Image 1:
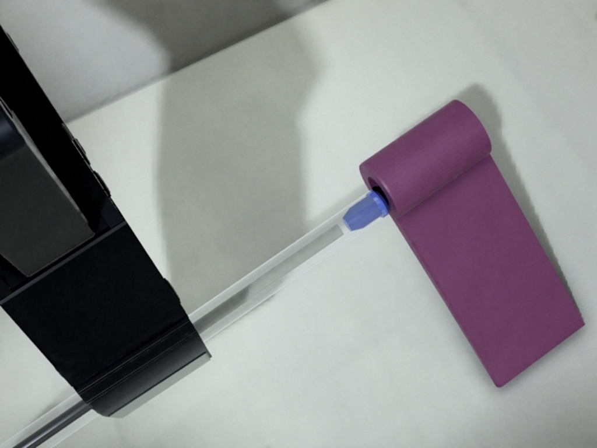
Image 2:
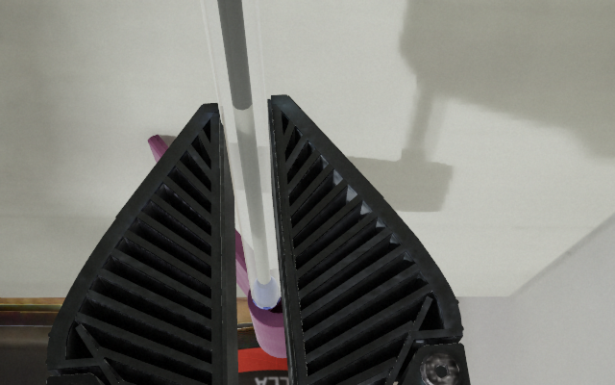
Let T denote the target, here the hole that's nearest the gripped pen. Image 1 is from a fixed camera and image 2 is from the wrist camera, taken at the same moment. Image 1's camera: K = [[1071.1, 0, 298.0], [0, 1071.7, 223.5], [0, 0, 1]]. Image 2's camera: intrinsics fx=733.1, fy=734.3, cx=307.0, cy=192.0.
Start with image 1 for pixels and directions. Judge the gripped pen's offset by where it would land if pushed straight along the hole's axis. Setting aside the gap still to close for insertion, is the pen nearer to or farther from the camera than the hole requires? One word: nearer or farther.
nearer
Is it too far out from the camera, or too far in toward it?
Too far in toward the camera, 2.0 mm.
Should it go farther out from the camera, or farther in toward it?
Farther out from the camera, 2.0 mm.
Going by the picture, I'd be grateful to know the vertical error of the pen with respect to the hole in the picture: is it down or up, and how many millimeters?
Down, 2.4 mm
